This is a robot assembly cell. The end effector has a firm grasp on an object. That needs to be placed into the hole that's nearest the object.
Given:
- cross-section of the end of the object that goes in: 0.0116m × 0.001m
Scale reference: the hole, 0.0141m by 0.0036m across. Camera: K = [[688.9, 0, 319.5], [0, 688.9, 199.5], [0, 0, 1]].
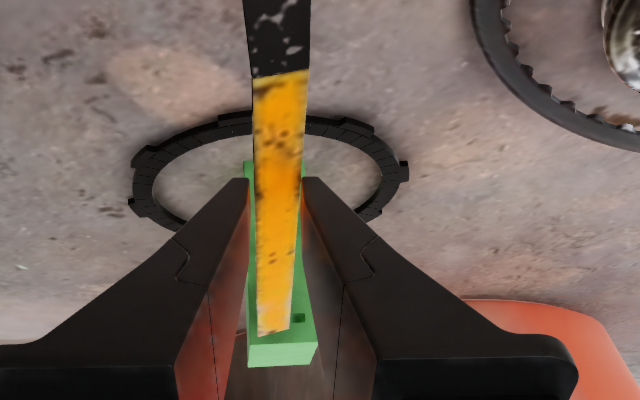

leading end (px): [273, 331]
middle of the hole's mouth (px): [286, 318]
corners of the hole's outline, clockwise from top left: [266, 314], [304, 313], [305, 322], [267, 324]
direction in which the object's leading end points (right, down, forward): [-0.06, 0.52, 0.85]
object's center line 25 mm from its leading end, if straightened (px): [277, 309]
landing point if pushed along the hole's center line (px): [272, 338]
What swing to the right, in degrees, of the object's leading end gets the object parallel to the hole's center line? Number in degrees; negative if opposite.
-3.8
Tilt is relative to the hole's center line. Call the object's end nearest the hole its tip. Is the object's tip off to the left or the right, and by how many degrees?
The right, 3.8°
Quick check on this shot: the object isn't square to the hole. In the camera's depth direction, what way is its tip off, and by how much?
Toward the camera, 3.6°
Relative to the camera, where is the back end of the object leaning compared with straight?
Away from the camera
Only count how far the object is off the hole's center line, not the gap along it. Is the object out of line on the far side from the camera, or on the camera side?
On the camera side, 8.3 mm.
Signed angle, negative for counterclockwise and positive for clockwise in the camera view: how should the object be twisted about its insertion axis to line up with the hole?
12.1°
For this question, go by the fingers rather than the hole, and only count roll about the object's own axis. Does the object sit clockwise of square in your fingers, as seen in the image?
No
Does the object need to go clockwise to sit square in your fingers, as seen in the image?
Yes
